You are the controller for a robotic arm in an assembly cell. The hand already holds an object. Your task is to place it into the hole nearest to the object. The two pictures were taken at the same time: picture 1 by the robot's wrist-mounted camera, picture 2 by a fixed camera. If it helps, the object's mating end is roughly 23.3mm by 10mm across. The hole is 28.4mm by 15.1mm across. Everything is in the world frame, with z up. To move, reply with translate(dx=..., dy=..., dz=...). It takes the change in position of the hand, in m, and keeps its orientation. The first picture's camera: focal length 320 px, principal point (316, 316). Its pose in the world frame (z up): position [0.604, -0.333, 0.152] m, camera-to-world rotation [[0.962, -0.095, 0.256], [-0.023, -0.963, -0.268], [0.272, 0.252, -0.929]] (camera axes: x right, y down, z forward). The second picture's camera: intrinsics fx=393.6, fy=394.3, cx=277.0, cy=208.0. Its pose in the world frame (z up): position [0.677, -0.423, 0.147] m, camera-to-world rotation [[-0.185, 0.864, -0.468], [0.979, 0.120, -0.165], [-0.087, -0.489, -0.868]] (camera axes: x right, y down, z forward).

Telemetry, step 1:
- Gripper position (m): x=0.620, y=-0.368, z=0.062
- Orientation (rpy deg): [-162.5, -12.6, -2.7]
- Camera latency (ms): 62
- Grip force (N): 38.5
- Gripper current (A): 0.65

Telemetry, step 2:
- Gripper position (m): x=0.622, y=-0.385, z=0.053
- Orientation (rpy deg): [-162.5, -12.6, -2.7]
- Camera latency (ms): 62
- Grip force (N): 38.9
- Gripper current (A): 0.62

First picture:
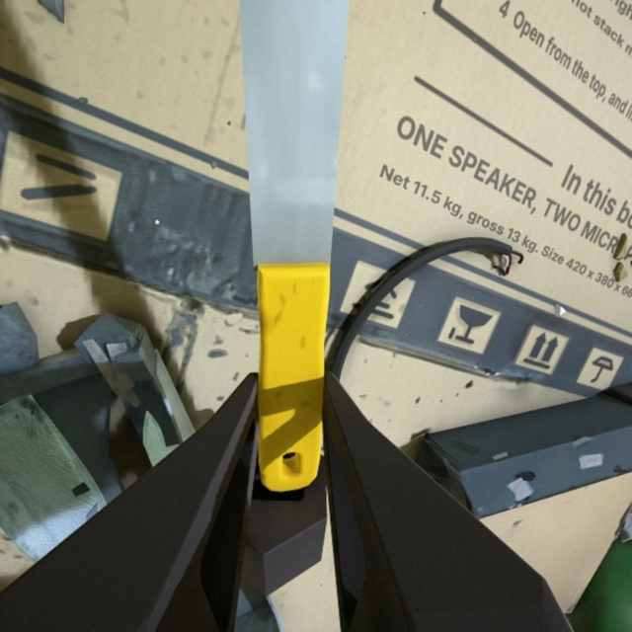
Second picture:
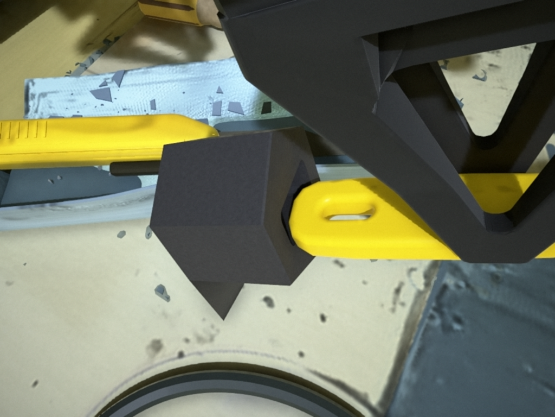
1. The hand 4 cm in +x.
translate(dx=0.040, dy=0.000, dz=0.000)

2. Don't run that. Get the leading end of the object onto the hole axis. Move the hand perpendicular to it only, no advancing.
translate(dx=-0.007, dy=0.000, dz=-0.001)
